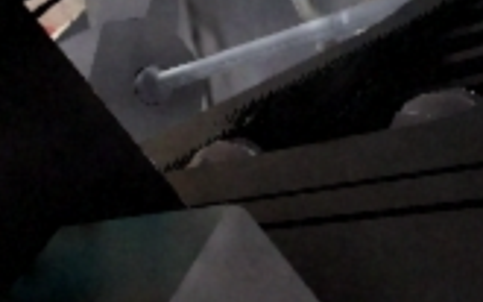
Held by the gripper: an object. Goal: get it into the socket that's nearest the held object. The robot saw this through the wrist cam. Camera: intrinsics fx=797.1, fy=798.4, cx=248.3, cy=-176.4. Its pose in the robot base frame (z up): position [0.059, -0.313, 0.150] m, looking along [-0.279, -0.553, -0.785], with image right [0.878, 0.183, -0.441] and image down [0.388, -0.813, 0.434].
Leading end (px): [149, 86]
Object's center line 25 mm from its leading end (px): [216, 63]
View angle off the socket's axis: 38°
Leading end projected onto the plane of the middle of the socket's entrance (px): [147, 87]

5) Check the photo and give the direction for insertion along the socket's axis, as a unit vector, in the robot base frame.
[-0.59, -0.81, 0.00]

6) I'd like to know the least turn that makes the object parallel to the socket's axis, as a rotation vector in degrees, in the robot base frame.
[-4, 3, -2]

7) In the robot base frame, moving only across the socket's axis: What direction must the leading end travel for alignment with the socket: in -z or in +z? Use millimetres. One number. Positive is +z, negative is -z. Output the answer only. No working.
-1

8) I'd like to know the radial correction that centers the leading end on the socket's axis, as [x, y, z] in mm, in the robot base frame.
[0.1, -0.1, -0.6]

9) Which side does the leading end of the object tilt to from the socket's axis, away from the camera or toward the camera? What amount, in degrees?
Away, 6°
